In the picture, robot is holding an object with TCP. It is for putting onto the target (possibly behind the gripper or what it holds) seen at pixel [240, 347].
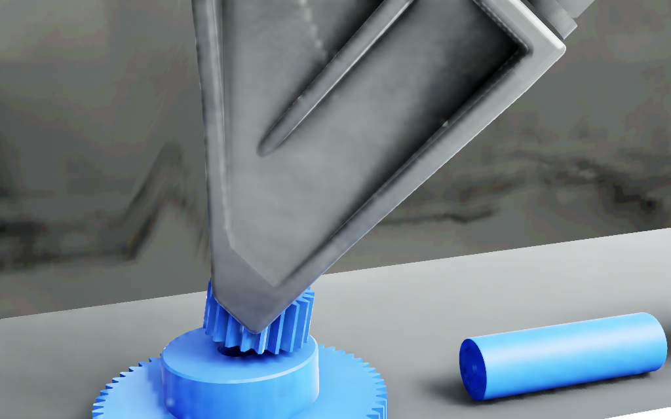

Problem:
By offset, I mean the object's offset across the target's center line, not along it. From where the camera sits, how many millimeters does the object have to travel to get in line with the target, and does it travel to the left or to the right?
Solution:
3.5 mm, to the left

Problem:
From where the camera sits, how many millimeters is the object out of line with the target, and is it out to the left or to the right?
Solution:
3.5 mm, to the right

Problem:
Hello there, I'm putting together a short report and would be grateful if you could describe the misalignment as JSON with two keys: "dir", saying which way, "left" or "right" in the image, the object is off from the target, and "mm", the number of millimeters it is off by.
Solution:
{"dir": "right", "mm": 3.5}

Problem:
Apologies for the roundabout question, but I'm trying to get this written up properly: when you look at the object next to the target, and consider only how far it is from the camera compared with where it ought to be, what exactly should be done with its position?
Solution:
Move it farther from the camera

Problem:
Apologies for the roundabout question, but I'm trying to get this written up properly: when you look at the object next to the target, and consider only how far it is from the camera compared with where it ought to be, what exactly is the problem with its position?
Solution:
It's too close to the camera

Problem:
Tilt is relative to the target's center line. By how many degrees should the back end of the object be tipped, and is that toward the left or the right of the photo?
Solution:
10°, toward the left.

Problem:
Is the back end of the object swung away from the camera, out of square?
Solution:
No

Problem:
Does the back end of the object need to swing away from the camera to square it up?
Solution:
Yes
